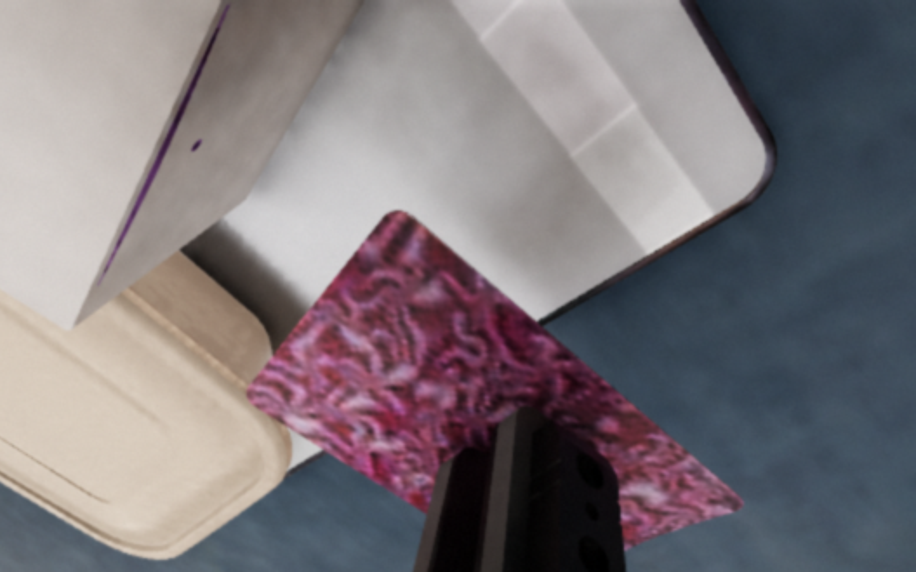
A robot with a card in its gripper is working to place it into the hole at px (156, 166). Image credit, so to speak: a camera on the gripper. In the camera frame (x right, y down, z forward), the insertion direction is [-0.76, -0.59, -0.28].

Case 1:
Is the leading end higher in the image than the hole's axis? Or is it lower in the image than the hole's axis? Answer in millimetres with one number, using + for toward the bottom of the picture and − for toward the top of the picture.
4.8
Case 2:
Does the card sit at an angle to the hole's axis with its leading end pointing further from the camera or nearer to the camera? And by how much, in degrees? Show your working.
If it were straight, the card would be seen about 90° from end-on
It's seen about 91° from end-on
Its rear end leans 91 - 90 = 1° further from the camera, so its leading end points nearer to the camera
Answer: nearer, 1 degree
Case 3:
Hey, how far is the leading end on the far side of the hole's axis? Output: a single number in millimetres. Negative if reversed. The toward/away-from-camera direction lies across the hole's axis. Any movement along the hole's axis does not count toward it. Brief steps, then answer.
Leading end at (308, 310), hole at (156, 166)
Gap along the axis ≈ 35.6 mm
Pushed straight in, it lands at (125, 179)
Its miss has a component of 14.9 px nearer to the camera
Scale that way ≈ 2.04 px/mm
Offset = 14.9 / 2.04 = 7.3 mm
Answer: -7.3
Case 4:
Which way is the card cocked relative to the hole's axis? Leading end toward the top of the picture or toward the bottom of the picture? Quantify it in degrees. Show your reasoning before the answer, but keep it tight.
Leading end at (308, 310)
50 mm back along its center line: (514, 458)
If it were straight, that would be at (514, 458)
The difference has a component of 0.2 px toward the top of the picture
At about 4.91 px/mm, that's 0.2 / 4.91 = 0.0 mm
Its rear end leans asin(0.0 / 50) = 0° that way
Answer: 0 degrees
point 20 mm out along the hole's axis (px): (254, 238)
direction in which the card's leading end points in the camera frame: [-0.76, -0.59, -0.29]
